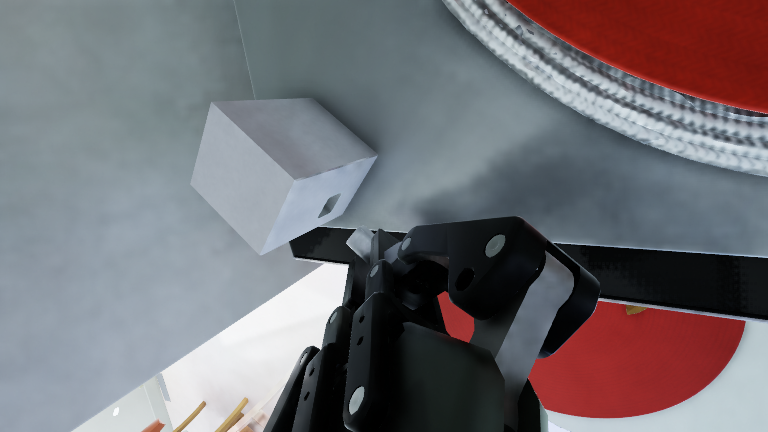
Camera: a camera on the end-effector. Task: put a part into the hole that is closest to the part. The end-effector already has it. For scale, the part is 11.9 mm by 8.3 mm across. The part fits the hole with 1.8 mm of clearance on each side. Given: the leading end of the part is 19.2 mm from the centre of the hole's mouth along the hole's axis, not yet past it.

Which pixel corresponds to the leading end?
(354, 233)

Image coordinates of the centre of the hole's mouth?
(329, 205)

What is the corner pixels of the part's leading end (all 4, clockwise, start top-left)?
(358, 225), (364, 223), (350, 240), (344, 243)

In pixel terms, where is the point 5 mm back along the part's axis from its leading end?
(361, 239)

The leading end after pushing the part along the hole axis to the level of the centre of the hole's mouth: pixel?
(328, 208)

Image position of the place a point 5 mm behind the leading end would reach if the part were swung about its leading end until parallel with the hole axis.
(361, 239)

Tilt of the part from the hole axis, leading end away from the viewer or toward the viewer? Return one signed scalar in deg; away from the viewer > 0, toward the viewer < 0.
-1.5

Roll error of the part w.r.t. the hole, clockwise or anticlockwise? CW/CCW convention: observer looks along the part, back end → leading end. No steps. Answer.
clockwise

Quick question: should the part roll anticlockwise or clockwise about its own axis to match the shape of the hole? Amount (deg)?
anticlockwise, 16.6 degrees

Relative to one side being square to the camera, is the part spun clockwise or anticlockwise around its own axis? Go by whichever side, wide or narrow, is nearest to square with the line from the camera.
anticlockwise

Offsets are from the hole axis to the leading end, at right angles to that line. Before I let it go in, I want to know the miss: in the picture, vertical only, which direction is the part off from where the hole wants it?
Down

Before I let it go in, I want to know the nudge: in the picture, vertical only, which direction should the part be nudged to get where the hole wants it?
Up

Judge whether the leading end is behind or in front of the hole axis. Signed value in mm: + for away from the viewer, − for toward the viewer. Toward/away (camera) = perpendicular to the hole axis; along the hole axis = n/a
2.2

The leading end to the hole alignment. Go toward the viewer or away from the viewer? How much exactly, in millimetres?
toward, 2.2 mm
